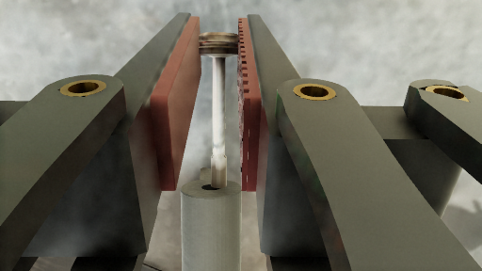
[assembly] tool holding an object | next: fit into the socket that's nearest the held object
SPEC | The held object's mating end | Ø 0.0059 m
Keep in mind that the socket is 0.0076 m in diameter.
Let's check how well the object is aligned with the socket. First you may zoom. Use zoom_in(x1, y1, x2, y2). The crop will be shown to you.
zoom_in(170, 100, 270, 200)
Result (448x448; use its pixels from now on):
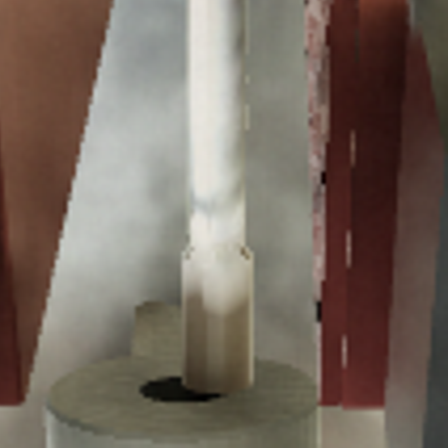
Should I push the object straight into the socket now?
No. Move the object 2.8 mm left and 2.1 mm away from the camera. Then push it straight in.
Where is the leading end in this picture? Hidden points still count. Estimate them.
[217, 382]
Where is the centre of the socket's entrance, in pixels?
[184, 389]
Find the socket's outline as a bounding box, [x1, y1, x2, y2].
[138, 376, 229, 403]
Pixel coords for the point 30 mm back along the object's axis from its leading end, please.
[217, 29]
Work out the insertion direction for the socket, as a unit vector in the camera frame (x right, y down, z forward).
[-0.01, 0.99, 0.16]
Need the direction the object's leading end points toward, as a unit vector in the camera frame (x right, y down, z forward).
[-0.01, 0.99, 0.17]
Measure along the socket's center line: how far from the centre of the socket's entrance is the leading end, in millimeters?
1.2 mm
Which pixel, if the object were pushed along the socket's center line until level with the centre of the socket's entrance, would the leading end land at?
[217, 396]
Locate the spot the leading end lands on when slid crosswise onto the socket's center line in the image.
[184, 375]
